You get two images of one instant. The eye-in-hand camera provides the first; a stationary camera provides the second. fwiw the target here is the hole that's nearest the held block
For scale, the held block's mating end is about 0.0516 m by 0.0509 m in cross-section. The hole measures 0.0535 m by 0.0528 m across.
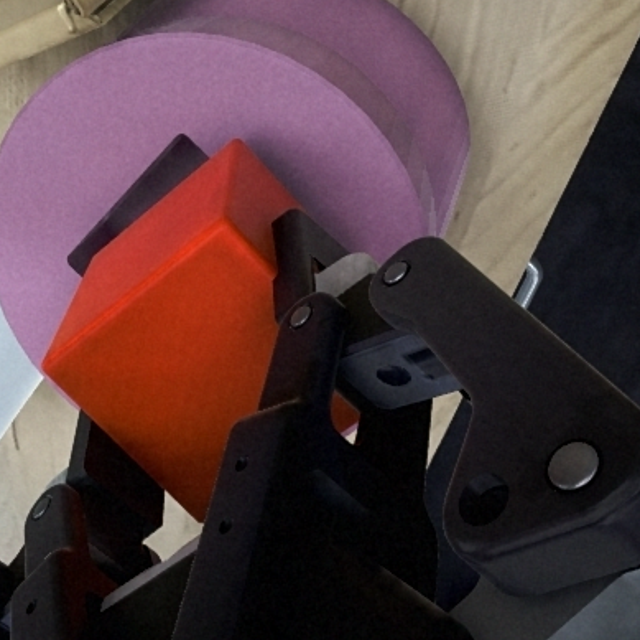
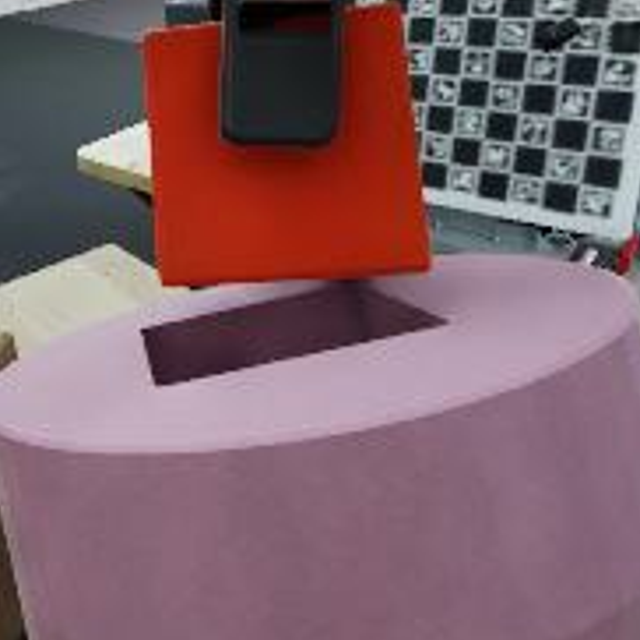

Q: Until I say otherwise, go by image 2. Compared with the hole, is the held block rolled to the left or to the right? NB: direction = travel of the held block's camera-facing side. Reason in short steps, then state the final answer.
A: Across its leading end, its midline runs from (166, 283) to (402, 269)
Matched to the hole, that would run from (166, 283) to (398, 268)
So it's rolled about 7° to the left
Final answer: Left
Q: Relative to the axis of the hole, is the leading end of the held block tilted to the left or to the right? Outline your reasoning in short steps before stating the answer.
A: Leading end at (281, 276)
20 mm back along its center line: (272, 187)
If it were straight, that would be at (259, 188)
The difference has a component of 12.5 px to the right
At about 4.6 px/mm, that's 12.5 / 4.6 = 2.7 mm
Its back end leans asin(2.7 / 20) = 8° that way, so its leading end points to the left
Final answer: Left
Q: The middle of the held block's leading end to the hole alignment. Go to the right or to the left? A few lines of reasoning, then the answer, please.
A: Leading end at (281, 276), hole at (270, 326)
Gap along the axis ≈ 7.6 mm
Pushed straight in, it lands at (289, 310)
Its miss has a component of 22.4 px to the right
Scale that way ≈ 4.77 px/mm
Offset = 22.4 / 4.77 = 4.7 mm
Final answer: Left
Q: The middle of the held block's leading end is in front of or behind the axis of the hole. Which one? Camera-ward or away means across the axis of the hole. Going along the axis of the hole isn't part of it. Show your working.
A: Image 2: leading end at (281, 276), hole at (270, 326)
Image 1: leading end at (228, 268), hole at (190, 266)
Let g be the gap along the axis, d the offset away from image 2's camera, and s the offset to the right in image 2
s ≈ 4.7 mm
In image 2 it looks 10.2 mm out along the axis: 0.97 g + 0.23 d = 10.2
In image 1 it looks -5.3 mm out along the axis: 0.48 g - 0.83 d + 0.27 s = -5.3
Solving: g = 7.6 mm, d = 12.3 mm
Final answer: Behind
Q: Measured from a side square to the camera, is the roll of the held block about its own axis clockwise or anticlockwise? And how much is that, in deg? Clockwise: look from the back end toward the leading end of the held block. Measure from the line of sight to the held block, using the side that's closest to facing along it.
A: Anticlockwise, 5°
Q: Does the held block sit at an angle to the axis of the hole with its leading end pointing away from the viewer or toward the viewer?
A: Toward
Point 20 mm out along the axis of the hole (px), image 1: (167, 297)
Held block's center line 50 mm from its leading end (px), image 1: (213, 376)
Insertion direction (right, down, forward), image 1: [0.29, -0.29, 0.91]
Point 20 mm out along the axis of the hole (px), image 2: (247, 232)
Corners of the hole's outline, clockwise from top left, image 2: (140, 328), (354, 280), (454, 323), (154, 388)
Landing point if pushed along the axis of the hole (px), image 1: (235, 257)
